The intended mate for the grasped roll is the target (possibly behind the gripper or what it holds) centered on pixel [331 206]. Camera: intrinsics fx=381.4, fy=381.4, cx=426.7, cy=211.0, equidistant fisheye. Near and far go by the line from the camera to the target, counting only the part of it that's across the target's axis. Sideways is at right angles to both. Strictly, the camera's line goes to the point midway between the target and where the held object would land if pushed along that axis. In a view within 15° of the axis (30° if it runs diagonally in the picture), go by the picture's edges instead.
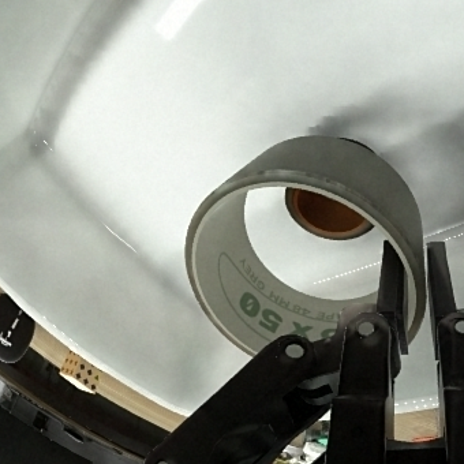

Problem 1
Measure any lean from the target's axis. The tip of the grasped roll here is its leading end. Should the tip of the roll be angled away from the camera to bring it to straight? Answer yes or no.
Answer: no

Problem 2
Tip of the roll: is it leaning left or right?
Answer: Right.
